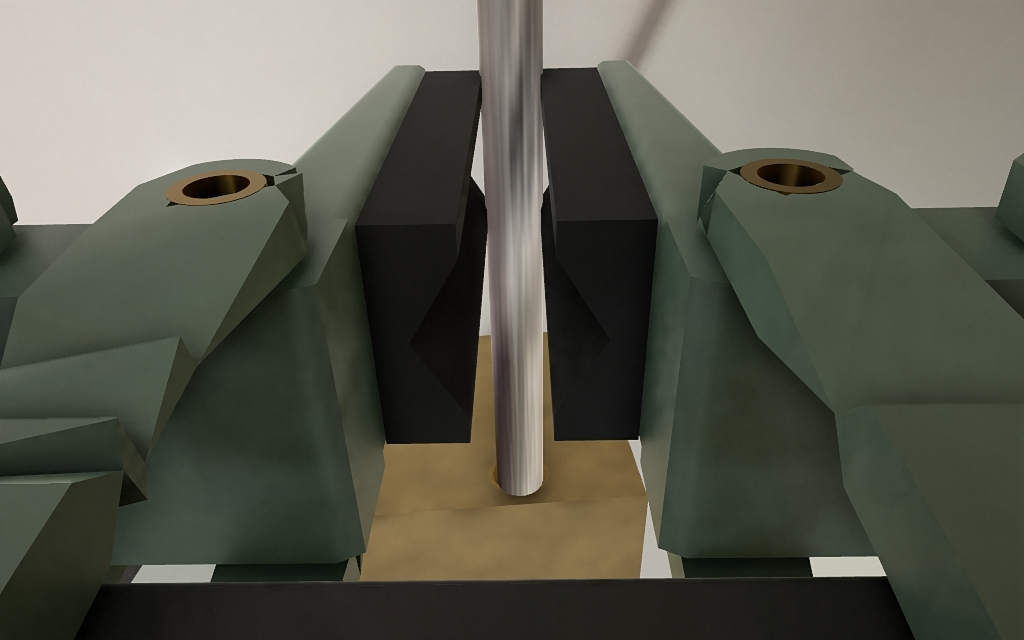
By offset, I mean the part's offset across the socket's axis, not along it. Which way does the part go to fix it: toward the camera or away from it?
Away from the camera, 3.2 mm.

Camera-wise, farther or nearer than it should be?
Nearer
